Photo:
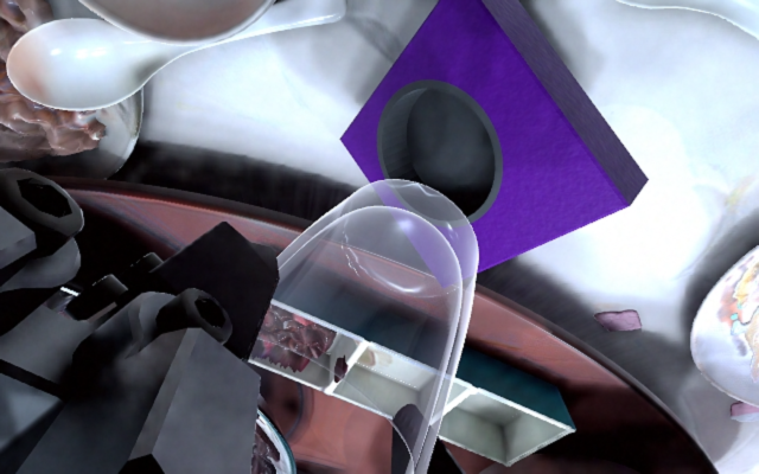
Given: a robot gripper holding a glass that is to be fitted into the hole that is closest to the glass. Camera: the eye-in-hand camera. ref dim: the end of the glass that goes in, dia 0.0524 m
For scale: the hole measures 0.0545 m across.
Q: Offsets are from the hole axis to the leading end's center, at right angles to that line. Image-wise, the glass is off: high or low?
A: Low
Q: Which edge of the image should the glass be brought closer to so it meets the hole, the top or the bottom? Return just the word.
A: top
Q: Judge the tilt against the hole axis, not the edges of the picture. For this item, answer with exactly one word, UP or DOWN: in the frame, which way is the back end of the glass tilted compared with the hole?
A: DOWN
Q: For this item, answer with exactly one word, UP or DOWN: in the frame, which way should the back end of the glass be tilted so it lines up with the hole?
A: UP
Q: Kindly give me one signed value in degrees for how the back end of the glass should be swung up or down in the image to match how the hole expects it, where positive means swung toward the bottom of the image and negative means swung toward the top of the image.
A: -13.5°
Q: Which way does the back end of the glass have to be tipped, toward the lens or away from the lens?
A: Away from the lens
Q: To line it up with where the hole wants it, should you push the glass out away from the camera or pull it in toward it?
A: Push out
